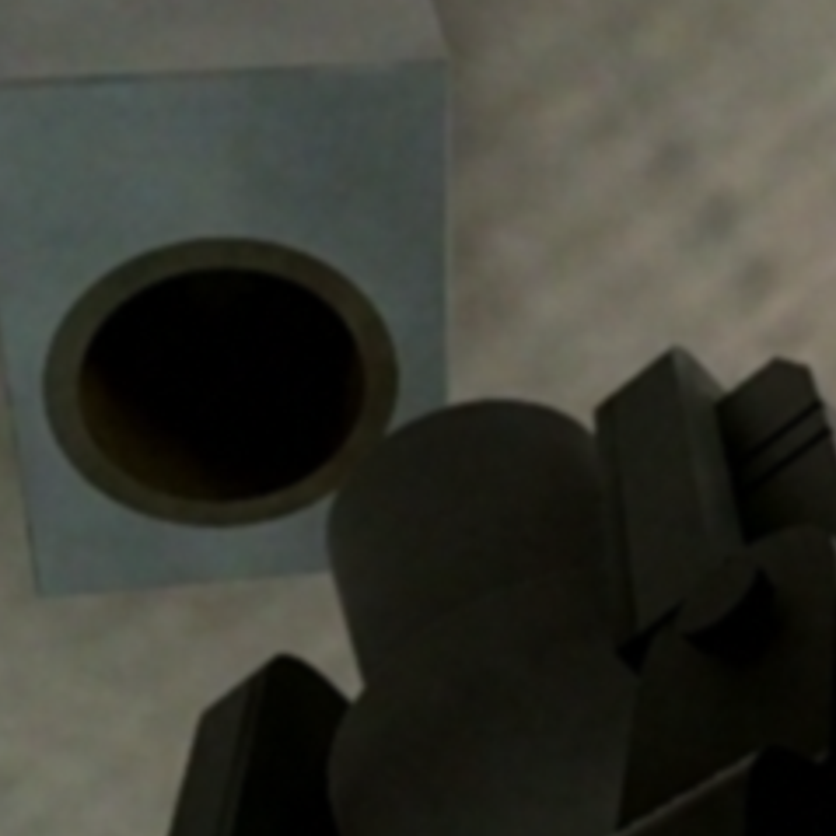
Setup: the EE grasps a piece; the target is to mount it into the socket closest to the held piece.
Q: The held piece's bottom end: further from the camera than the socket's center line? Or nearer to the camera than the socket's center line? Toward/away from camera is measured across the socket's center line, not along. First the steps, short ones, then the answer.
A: Leading end at (467, 503), socket at (223, 389)
Gap along the axis ≈ 27.2 mm
Pushed straight in, it lands at (414, 297)
Its miss has a component of 57.9 px nearer to the camera
Scale that way ≈ 10.4 px/mm
Offset = 57.9 / 10.4 = 5.6 mm
Final answer: nearer
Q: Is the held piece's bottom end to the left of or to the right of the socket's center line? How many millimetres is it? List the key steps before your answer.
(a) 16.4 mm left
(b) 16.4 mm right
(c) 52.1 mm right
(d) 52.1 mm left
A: Leading end at (467, 503), socket at (223, 389)
Gap along the axis ≈ 27.2 mm
Pushed straight in, it lands at (414, 297)
Its miss has a component of 204.8 px to the right
Scale that way ≈ 12.5 px/mm
Offset = 204.8 / 12.5 = 16.4 mm
Final answer: b
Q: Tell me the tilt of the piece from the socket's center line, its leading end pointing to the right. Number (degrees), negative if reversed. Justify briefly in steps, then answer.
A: Leading end at (467, 503)
20 mm back along its center line: (545, 708)
If it were straight, that would be at (514, 690)
The difference has a component of 29.3 px to the right
At about 15.26 px/mm, that's 29.3 / 15.26 = 1.9 mm
Its rear end leans asin(1.9 / 20) = 5° that way, so its leading end points to the left
Final answer: -5
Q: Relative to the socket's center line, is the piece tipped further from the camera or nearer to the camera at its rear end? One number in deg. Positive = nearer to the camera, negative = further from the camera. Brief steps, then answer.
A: If it were straight, the piece would be seen about 39° from end-on
It's seen about 46° from end-on
Its rear end leans 46 - 39 = 7° further from the camera, so its leading end points nearer to the camera
Final answer: -7
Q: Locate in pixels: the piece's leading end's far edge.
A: (478, 603)
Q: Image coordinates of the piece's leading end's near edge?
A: (453, 394)
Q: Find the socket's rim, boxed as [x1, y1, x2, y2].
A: [77, 267, 365, 502]
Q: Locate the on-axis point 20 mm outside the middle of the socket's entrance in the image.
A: (244, 542)
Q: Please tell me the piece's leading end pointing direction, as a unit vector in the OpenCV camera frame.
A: [-0.31, -0.71, 0.63]
